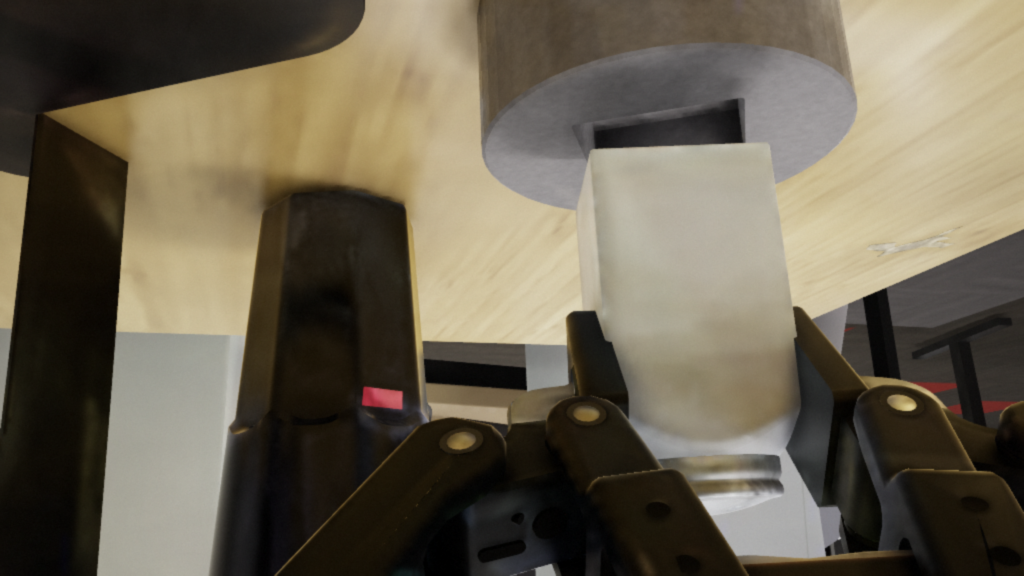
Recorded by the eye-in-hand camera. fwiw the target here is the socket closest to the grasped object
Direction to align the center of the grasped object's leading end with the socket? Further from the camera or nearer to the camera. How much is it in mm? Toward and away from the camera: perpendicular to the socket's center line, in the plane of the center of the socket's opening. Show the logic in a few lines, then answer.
Leading end at [663, 179], socket at [663, 147]
Gap along the axis ≈ 12.6 mm
Pushed straight in, it lands at [658, 124]
Its miss has a component of 23.1 px nearer to the camera
Scale that way ≈ 2.02 px/mm
Offset = 23.1 / 2.02 = 11.4 mm
Answer: 11.4 mm further

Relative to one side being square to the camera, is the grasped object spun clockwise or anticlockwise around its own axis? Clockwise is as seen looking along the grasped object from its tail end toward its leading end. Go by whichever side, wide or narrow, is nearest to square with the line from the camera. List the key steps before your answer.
Across its leading end, its midline runs from [581, 182] to [745, 175]
Square to the camera, that would run from [582, 189] to [748, 168]
So it's rolled about 13° clockwise
Answer: clockwise

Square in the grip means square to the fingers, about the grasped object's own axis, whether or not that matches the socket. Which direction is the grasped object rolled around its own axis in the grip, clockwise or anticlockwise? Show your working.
Across its leading end, its midline runs from [581, 182] to [745, 175]
Square in the fingers, that would run from [581, 183] to [746, 174]
So it's rolled about 2° clockwise
Answer: clockwise

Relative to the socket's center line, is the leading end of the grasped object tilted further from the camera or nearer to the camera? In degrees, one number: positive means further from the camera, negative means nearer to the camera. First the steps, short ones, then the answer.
Leading end at [663, 179]
50 mm back along its center line: [689, 419]
If it were straight, that would be at [688, 418]
The difference has a component of 0.5 px further from the camera
At about 0.69 px/mm, that's 0.5 / 0.69 = 0.7 mm
Its tail end leans asin(0.7 / 50) = 1° that way, so its leading end points nearer to the camera
Answer: -1

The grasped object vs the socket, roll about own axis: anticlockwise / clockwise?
clockwise

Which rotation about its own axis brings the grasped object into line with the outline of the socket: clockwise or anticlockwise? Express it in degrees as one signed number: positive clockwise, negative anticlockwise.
-16

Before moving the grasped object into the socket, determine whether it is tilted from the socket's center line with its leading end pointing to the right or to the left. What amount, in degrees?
0°

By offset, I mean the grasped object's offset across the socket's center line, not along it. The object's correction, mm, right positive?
0.6 mm

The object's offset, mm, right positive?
-0.6 mm
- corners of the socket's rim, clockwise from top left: [570, 125], [744, 97], [746, 166], [598, 187]
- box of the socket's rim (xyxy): [570, 97, 746, 187]
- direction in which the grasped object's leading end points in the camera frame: [-0.05, -0.96, 0.27]
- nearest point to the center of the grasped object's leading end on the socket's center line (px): [669, 199]
